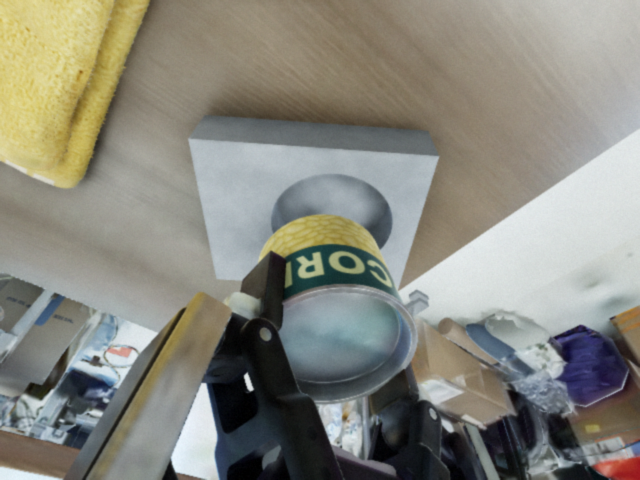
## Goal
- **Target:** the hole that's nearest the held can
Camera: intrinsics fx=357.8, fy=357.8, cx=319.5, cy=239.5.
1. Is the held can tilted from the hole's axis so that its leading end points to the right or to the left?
left
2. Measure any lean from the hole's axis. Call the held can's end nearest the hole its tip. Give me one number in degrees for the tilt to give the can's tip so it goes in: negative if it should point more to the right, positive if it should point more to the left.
-8°
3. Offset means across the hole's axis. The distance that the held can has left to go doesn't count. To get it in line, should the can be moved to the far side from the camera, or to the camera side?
To the camera side, 7.8 mm.
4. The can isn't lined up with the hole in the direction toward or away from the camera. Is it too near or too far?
Too far
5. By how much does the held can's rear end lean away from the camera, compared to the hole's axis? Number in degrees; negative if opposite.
-10
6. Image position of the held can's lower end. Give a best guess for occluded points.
[319, 268]
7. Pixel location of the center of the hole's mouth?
[331, 226]
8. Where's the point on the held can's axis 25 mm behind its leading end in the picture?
[325, 300]
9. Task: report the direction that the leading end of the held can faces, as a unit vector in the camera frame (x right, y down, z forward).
[-0.11, -0.52, 0.85]
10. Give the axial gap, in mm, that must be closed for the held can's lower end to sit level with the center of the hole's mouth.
25.3 mm
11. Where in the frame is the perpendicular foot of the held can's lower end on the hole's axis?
[330, 258]
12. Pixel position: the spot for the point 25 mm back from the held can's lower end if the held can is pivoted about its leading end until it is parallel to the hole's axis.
[317, 306]
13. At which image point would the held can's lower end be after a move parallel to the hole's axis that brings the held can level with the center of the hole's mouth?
[321, 236]
